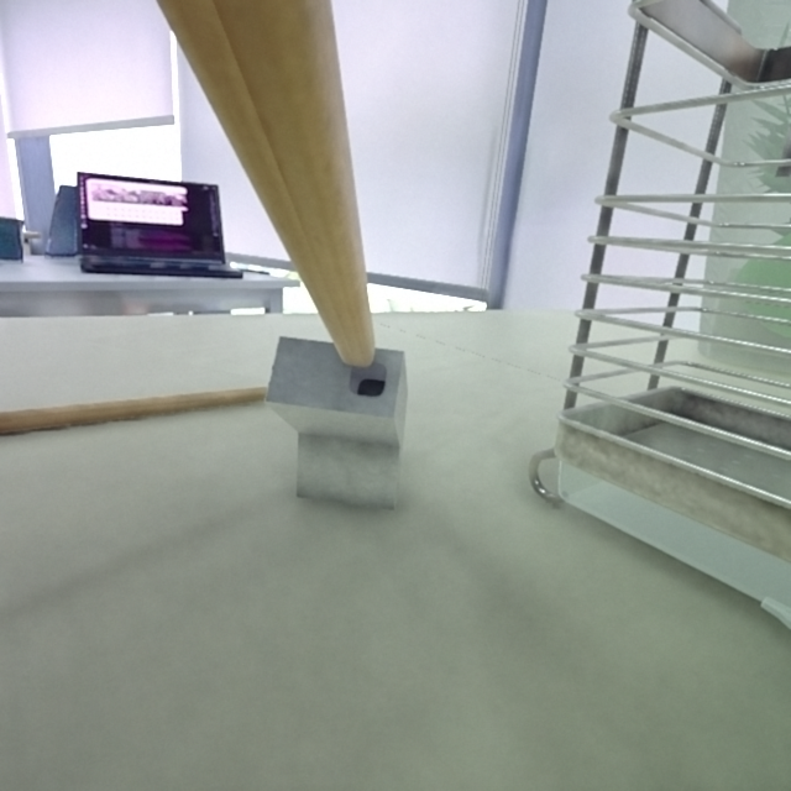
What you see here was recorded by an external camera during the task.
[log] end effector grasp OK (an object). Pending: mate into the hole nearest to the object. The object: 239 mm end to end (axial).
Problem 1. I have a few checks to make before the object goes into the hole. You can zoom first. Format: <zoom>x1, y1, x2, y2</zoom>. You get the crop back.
<zoom>270, 270, 440, 440</zoom>
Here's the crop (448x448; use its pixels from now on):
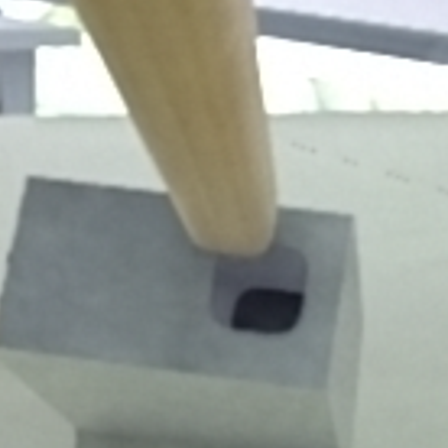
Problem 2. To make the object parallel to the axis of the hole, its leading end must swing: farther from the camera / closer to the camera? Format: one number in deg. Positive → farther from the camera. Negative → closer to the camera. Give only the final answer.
-10
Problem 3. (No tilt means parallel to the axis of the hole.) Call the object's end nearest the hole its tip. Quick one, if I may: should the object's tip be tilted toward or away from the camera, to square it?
Toward
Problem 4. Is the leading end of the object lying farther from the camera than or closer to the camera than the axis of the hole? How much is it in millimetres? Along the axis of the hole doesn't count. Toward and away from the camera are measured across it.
Farther, 6.1 mm
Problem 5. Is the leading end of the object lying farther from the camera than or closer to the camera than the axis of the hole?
Farther
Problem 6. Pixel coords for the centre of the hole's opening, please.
(258, 287)
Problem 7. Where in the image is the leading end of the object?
(235, 216)
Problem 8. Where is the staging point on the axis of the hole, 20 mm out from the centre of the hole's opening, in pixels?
(232, 205)
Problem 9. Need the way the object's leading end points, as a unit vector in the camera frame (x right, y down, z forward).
[-0.01, 0.11, 0.99]
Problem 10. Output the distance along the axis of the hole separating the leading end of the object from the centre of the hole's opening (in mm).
2.8 mm
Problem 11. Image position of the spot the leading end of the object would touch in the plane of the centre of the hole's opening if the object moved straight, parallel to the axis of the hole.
(239, 227)
